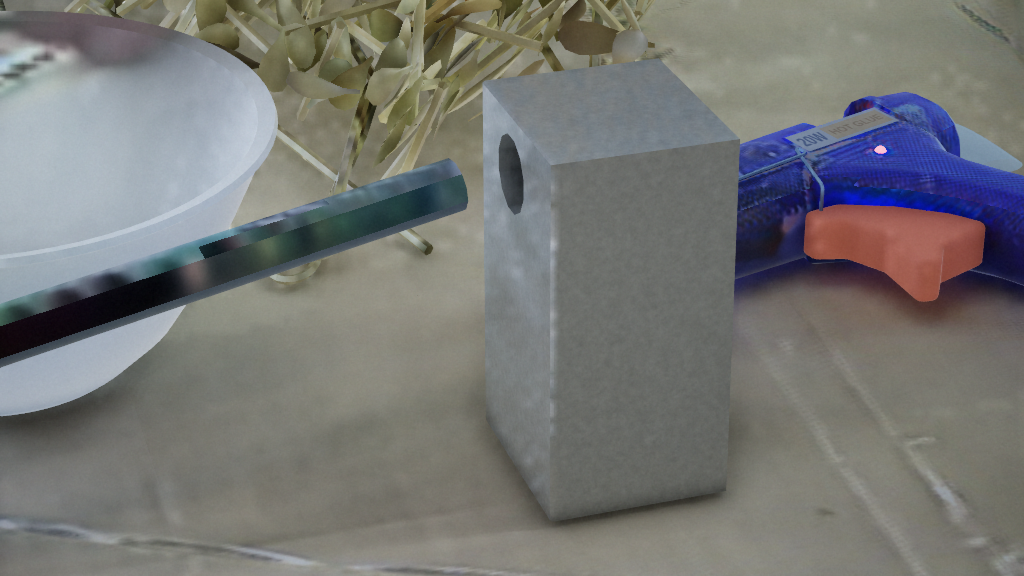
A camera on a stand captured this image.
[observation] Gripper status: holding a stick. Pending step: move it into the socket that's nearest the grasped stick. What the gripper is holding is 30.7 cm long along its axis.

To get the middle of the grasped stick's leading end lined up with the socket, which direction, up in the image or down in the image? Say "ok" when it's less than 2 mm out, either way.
ok

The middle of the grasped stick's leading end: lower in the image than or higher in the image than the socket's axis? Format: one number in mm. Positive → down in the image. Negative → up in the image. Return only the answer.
0.5

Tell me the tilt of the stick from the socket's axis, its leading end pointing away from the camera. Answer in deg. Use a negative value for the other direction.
7

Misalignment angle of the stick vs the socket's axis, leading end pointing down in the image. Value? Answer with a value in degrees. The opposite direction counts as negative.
-10

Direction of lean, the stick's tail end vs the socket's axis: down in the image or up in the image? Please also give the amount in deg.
10° down

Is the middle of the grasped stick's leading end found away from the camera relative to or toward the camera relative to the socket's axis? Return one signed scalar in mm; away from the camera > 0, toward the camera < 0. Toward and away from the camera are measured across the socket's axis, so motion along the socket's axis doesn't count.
4.9
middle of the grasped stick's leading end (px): (454, 184)
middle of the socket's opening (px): (510, 174)
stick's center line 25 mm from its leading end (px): (333, 225)
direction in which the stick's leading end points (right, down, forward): [0.87, -0.31, 0.38]
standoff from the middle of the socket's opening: 9.5 mm
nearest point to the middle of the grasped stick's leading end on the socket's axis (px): (461, 181)
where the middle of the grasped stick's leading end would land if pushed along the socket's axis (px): (504, 177)
